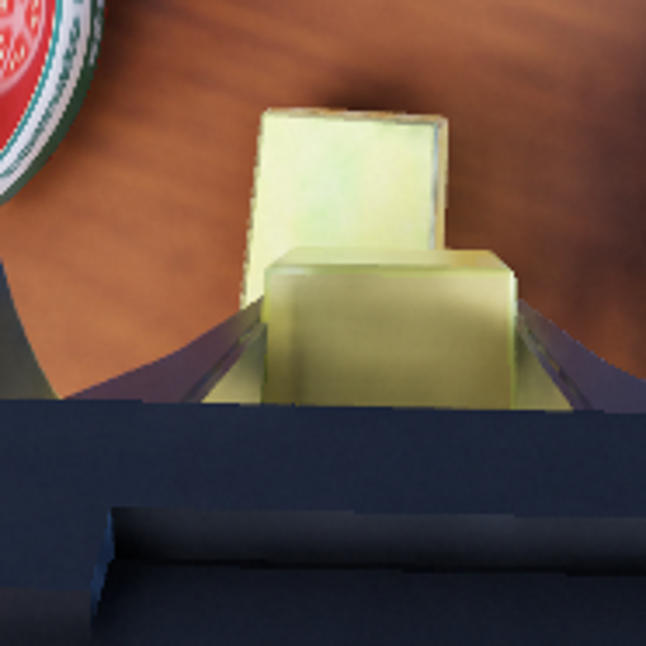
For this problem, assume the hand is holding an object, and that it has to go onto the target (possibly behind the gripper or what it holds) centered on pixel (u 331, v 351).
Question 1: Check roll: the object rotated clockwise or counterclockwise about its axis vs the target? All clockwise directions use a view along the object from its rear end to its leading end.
counterclockwise

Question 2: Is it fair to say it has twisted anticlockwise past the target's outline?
Yes

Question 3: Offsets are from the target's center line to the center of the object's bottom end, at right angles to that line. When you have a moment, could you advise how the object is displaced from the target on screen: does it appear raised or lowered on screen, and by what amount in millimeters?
Lowered, 0.8 mm

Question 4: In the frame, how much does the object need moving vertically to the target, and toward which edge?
0.8 mm, toward the top edge

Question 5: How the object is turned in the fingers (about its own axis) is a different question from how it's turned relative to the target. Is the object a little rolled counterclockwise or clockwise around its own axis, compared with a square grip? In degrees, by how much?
1.1° counterclockwise
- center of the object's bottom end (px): (389, 389)
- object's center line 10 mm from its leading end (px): (389, 404)

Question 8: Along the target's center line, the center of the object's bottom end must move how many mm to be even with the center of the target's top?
Hard to tell from nearly end-on: about 0 to 20 mm. A look from the side would settle it.
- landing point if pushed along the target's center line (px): (401, 359)
